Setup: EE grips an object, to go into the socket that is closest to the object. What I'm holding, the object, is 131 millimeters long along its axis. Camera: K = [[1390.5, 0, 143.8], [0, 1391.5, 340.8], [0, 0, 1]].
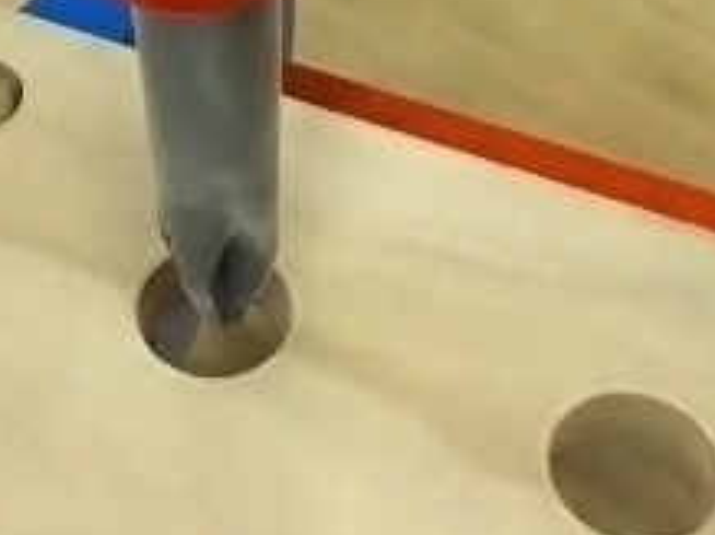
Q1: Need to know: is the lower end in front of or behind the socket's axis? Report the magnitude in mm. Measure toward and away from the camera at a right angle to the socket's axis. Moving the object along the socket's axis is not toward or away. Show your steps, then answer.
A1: Lower end at (223, 310), socket at (214, 309)
Gap along the axis ≈ 2.0 mm
Pushed straight in, it lands at (224, 321)
Its miss has a component of 12.5 px toward the viewer
Scale that way ≈ 8.95 px/mm
Offset = 12.5 / 8.95 = 1.4 mm
=> 1.4 mm in front
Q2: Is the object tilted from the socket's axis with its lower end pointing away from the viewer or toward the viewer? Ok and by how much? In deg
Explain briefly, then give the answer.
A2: If it were straight, the object would be seen about 32° from end-on
It's seen about 31° from end-on
Its back end leans 32 - 31 = 1° toward the viewer, so its lower end points away from the viewer
=> 1° away
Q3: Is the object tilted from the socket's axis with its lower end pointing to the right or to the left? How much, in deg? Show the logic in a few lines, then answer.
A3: Lower end at (223, 310)
30 mm back along its center line: (212, 104)
If it were straight, that would be at (216, 100)
The difference has a component of 4.4 px to the left
At about 13.32 px/mm, that's 4.4 / 13.32 = 0.3 mm
Its back end leans asin(0.3 / 30) = 1° that way, so its lower end points to the right
=> 1° right
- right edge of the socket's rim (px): (292, 306)
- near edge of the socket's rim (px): (217, 376)
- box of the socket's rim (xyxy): [138, 245, 291, 376]
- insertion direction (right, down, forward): [0.07, 0.51, 0.86]
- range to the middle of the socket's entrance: 13.3 cm
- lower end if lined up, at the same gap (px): (214, 297)
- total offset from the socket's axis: 1.6 mm
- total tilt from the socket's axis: 1°
